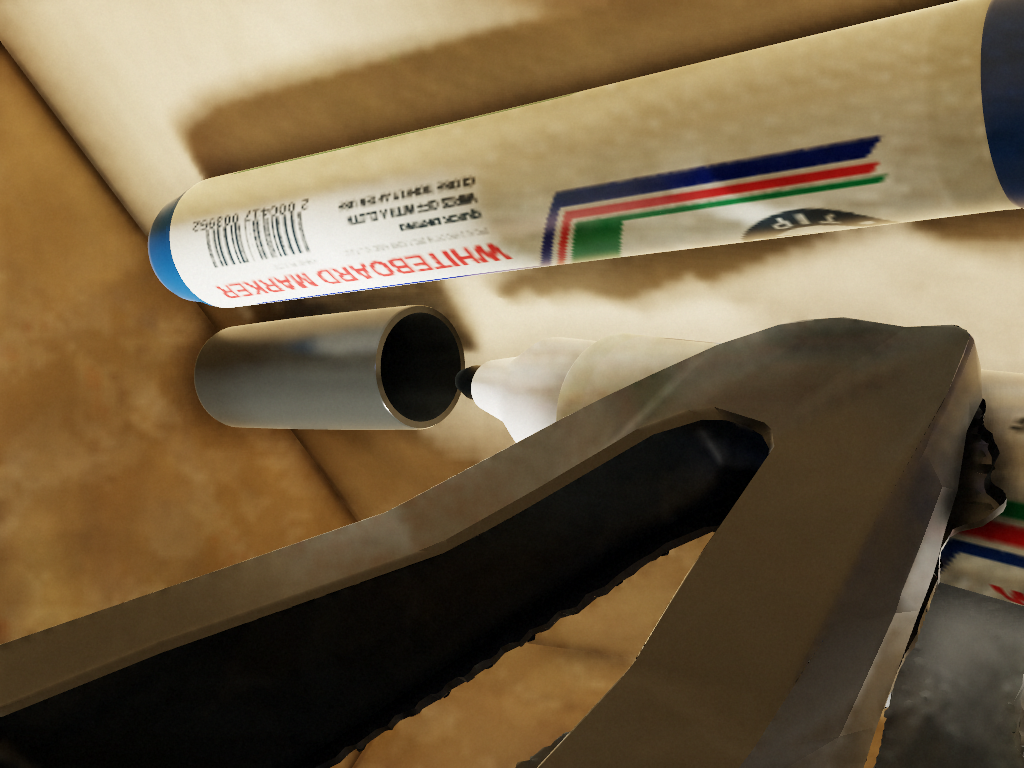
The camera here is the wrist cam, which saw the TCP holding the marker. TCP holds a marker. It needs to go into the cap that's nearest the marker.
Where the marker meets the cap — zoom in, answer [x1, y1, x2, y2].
[370, 230, 740, 600]
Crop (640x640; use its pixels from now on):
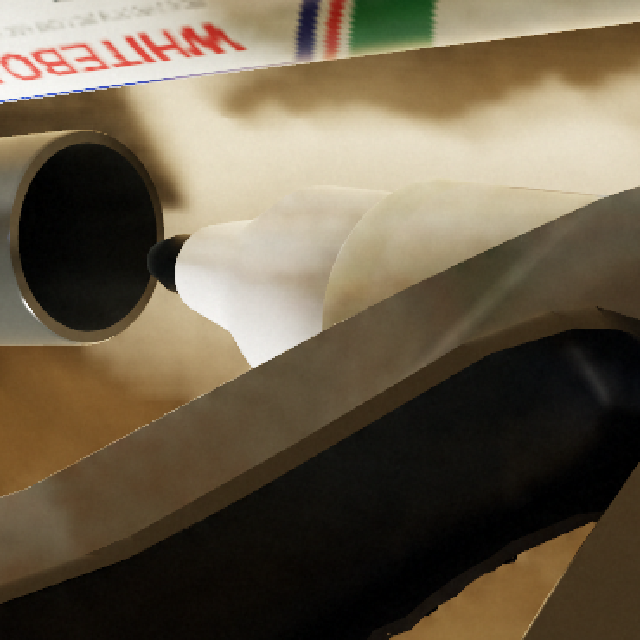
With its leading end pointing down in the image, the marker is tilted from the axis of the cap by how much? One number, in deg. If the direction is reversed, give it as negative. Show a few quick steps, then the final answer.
Leading end at [157, 258]
20 mm back along its center line: [341, 293]
If it were straight, that would be at [393, 248]
The difference has a component of 41.5 px down in the image
At about 16.55 px/mm, that's 41.5 / 16.55 = 2.5 mm
Its tail end leans asin(2.5 / 20) = 7° that way, so its leading end points up in the image
Answer: -7
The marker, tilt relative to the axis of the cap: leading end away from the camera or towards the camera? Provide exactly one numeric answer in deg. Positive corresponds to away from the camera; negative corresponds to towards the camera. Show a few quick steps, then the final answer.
Leading end at [157, 258]
20 mm back along its center line: [341, 293]
If it were straight, that would be at [393, 248]
The difference has a component of 45.2 px towards the camera
At about 10.1 px/mm, that's 45.2 / 10.1 = 4.5 mm
Its tail end leans asin(4.5 / 20) = 13° that way, so its leading end points away from the camera
Answer: 13
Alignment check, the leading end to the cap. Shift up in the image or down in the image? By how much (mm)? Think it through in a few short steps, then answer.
Leading end at [157, 258], cap at [89, 235]
Gap along the axis ≈ 6.6 mm
Pushed straight in, it lands at [90, 261]
Its miss has a component of 25.7 px down in the image
Scale that way ≈ 14.22 px/mm
Offset = 25.7 / 14.22 = 1.8 mm
Answer: Up, 1.8 mm
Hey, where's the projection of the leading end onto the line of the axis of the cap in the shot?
[157, 232]
